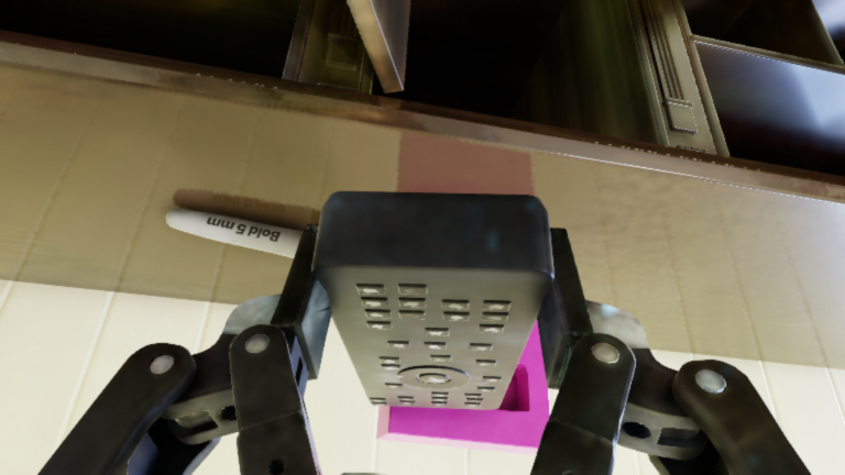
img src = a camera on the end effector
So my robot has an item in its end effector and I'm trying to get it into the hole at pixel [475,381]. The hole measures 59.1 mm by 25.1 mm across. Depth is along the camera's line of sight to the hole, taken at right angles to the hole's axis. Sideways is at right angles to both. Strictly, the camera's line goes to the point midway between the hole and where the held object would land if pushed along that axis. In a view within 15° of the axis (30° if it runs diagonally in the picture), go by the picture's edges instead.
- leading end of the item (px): [434, 383]
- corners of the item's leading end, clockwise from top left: [378, 358], [493, 362], [494, 410], [374, 406]
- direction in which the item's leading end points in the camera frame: [0.02, 0.52, 0.85]
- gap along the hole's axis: 10 mm
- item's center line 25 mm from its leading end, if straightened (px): [455, 370]
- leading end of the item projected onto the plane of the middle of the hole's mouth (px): [427, 388]
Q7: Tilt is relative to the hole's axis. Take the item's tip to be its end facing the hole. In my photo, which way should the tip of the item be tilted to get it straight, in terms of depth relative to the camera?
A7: Toward the camera
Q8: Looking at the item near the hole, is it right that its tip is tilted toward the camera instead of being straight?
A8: No
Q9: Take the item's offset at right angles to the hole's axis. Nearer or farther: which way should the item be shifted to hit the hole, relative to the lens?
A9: Farther
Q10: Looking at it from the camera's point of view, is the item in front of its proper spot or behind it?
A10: front
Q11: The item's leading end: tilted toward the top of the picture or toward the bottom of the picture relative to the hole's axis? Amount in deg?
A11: 13° down
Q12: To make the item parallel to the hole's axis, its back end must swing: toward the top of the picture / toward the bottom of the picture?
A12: down
